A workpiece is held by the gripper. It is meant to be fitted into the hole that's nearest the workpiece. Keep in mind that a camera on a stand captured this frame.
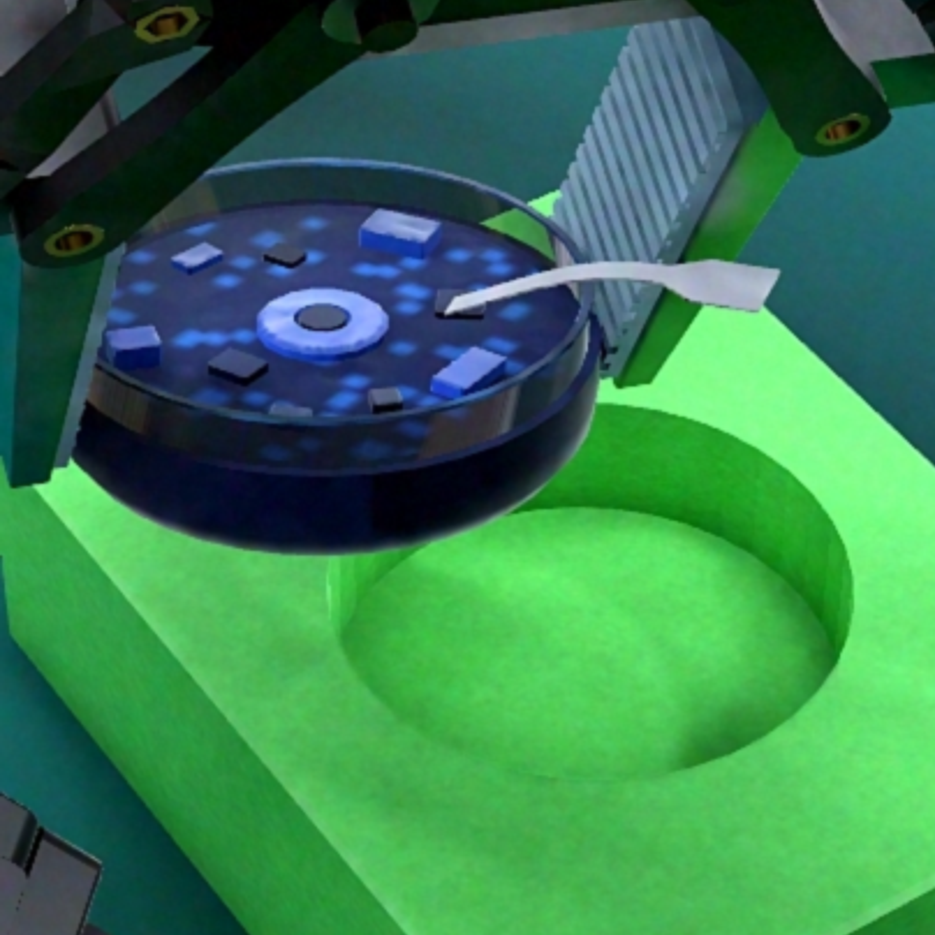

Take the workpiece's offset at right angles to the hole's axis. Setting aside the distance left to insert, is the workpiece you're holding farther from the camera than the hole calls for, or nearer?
Nearer
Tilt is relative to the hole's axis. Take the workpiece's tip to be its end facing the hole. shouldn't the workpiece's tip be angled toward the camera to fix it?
no
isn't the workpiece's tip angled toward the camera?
yes
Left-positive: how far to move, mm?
-33 mm
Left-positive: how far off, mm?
33 mm
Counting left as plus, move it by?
-33 mm
